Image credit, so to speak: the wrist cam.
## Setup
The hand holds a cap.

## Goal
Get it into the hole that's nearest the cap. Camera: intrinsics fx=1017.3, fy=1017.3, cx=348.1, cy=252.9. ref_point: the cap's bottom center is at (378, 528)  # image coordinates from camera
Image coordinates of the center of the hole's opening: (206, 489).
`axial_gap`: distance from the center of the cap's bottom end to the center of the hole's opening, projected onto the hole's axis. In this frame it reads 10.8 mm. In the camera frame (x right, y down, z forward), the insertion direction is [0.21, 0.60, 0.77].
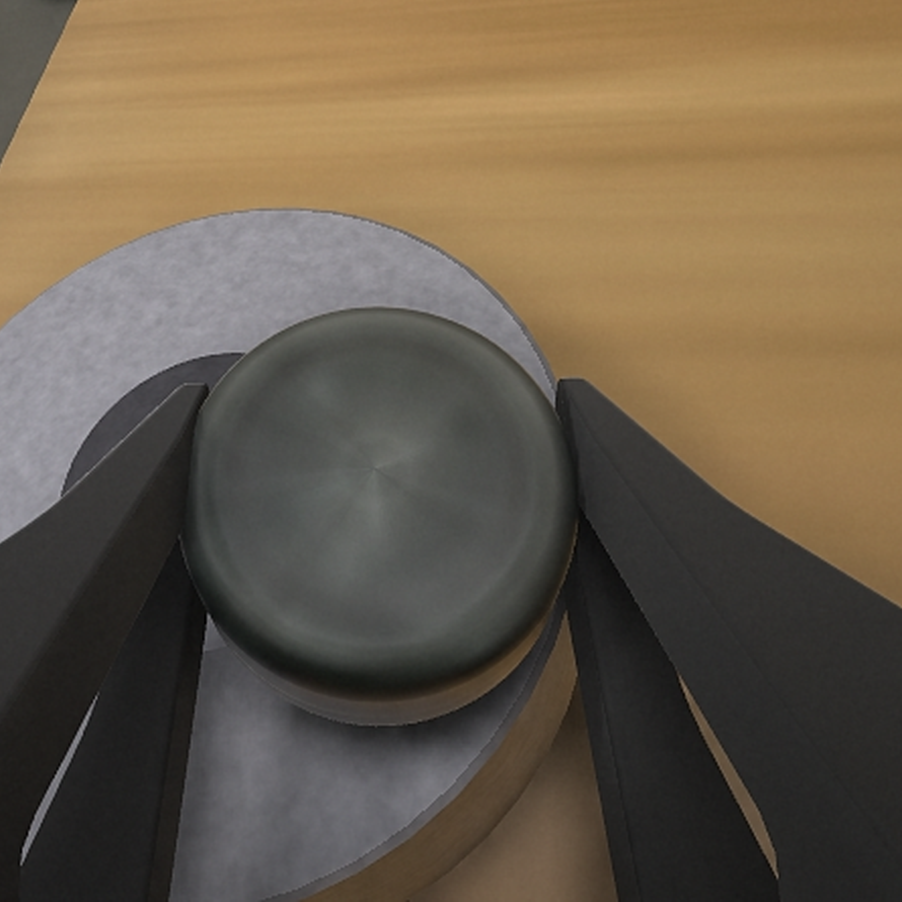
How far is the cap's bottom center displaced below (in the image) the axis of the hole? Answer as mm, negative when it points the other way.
+12.2
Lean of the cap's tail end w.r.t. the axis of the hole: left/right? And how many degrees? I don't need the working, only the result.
10° right
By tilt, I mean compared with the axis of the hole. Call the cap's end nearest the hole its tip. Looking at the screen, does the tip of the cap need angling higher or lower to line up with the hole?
Lower
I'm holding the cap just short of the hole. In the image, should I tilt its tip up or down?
Down
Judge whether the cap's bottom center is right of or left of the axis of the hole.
right
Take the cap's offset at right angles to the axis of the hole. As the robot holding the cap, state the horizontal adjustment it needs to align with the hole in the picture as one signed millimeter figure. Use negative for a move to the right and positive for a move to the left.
+25.5 mm
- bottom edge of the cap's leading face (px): (382, 727)
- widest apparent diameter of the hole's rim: 329 px
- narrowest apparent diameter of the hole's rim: 272 px
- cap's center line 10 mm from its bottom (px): (376, 497)
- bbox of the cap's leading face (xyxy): [197, 365, 562, 727]
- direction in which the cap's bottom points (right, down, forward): [0.04, 0.55, 0.83]
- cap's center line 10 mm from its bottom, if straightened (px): (360, 492)
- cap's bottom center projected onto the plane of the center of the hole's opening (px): (395, 562)
